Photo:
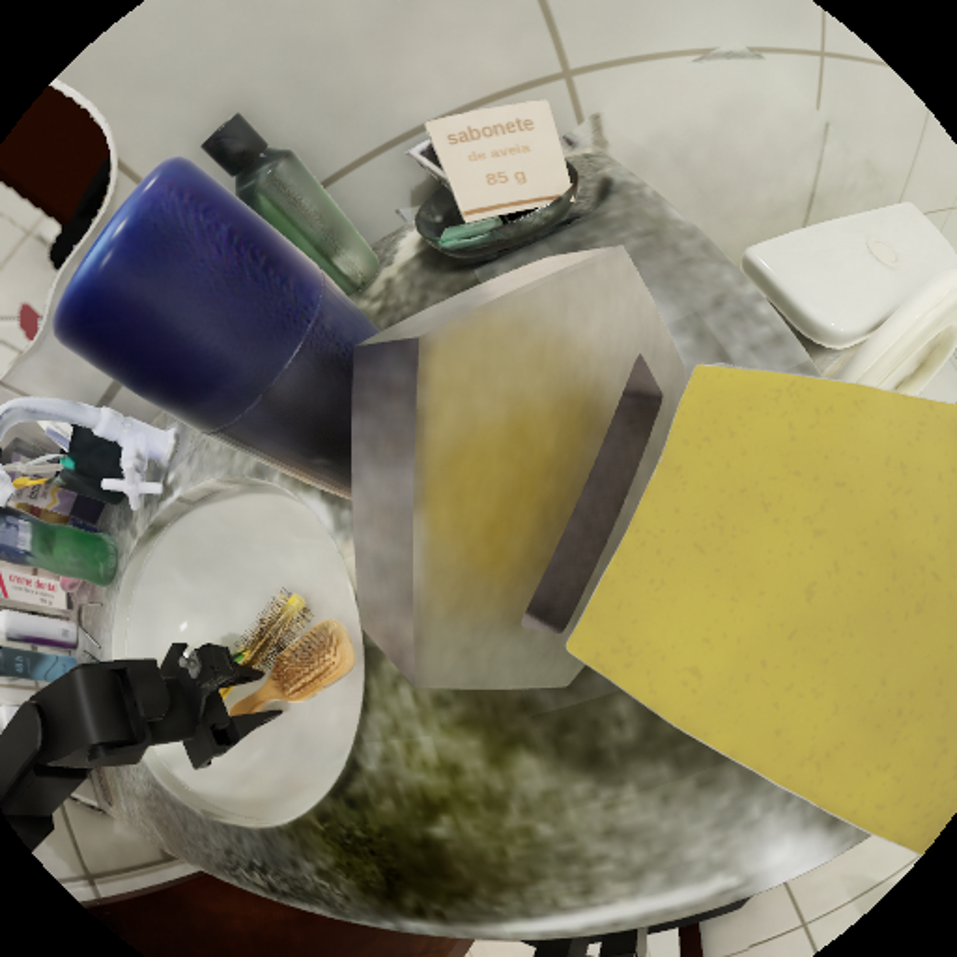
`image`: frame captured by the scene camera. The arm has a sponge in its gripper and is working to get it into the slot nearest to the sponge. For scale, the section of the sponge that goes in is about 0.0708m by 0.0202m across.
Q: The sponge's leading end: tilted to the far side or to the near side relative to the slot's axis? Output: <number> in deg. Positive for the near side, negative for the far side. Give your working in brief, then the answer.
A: If it were straight, the sponge would be seen about 68° from end-on
It's seen about 62° from end-on
Its tail end leans 68 - 62 = 6° to the near side, so its leading end points to the far side
Answer: -6
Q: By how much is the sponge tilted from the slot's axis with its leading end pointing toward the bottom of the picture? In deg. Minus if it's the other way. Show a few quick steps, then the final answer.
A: Leading end at [653, 512]
50 mm back along its center line: [867, 588]
If it were straight, that would be at [867, 580]
The difference has a component of 7.6 px toward the bottom of the picture
At about 5.62 px/mm, that's 7.6 / 5.62 = 1.4 mm
Its tail end leans asin(1.4 / 50) = 2° that way, so its leading end points toward the top of the picture
Answer: -2
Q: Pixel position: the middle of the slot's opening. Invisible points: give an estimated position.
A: [605, 495]
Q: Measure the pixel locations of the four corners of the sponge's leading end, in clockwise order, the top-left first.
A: [690, 358], [714, 405], [602, 655], [557, 647]
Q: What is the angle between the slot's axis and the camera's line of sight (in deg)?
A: 61
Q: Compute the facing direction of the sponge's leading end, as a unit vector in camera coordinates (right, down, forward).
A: [-0.55, -0.23, 0.80]
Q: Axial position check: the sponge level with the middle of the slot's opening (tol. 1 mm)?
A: no
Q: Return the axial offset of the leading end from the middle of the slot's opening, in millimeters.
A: 13.4
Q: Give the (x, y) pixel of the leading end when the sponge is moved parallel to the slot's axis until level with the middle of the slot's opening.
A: [605, 497]
